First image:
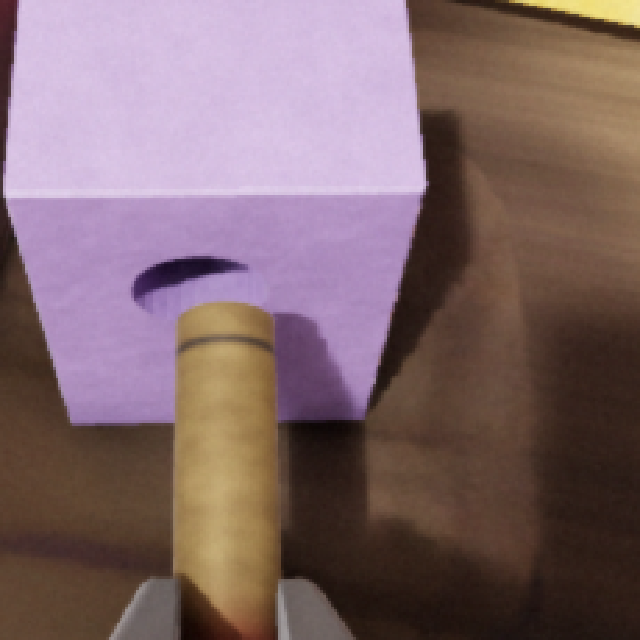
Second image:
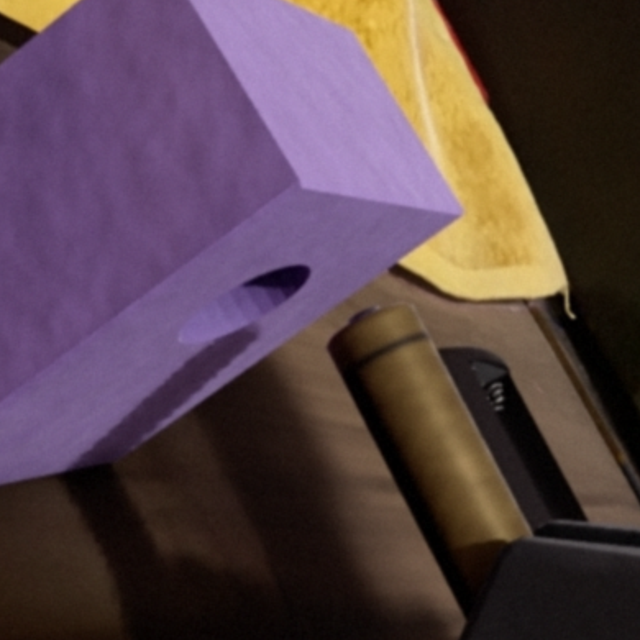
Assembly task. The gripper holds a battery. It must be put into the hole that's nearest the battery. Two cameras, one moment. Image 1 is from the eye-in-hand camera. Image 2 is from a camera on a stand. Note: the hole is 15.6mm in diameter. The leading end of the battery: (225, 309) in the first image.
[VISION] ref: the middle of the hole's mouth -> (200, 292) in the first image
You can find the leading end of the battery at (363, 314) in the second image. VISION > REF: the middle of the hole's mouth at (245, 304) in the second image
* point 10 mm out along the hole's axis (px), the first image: (200, 371)
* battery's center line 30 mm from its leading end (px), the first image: (227, 600)
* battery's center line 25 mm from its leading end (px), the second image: (470, 520)
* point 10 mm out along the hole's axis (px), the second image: (292, 382)
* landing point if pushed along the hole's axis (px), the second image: (327, 255)
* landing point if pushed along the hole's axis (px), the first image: (224, 246)

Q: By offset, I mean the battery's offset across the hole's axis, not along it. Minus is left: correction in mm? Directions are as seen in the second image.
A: -10.1 mm

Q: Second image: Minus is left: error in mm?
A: 10.1 mm

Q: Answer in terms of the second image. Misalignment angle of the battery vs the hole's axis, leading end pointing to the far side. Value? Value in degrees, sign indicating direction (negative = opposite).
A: -1

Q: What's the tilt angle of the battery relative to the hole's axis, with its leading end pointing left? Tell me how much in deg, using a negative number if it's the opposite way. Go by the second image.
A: -4

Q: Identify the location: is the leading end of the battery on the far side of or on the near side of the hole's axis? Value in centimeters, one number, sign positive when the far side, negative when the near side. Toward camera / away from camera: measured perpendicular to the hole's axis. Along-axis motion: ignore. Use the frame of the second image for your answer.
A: -0.14

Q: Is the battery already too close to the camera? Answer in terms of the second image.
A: Yes
